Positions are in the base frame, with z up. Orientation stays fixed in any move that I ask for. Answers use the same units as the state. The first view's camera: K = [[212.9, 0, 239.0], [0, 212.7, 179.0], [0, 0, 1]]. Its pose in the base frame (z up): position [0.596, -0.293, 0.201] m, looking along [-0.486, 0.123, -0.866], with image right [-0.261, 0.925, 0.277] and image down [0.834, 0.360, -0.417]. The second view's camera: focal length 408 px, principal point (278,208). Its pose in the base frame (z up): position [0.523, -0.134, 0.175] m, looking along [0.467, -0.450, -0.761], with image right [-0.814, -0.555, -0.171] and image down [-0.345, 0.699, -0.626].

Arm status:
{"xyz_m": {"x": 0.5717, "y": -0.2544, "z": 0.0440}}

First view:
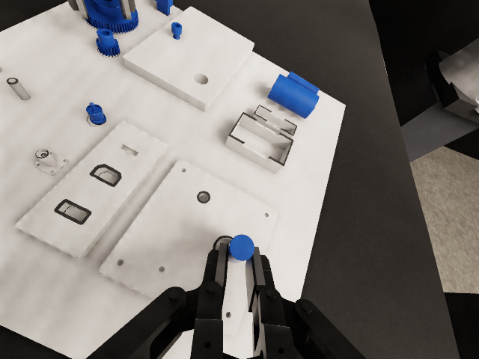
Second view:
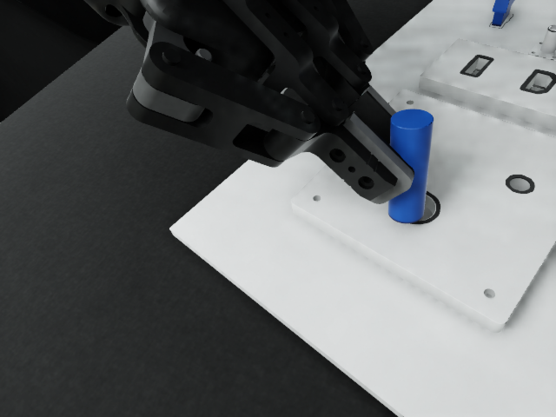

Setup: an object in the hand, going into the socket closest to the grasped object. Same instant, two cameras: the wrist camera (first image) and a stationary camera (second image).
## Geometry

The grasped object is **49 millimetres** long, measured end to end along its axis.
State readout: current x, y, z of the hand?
{"x": 0.5717, "y": -0.2544, "z": 0.0440}

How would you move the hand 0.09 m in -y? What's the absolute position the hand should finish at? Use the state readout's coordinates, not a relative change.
{"x": 0.5717, "y": -0.3444, "z": 0.0440}
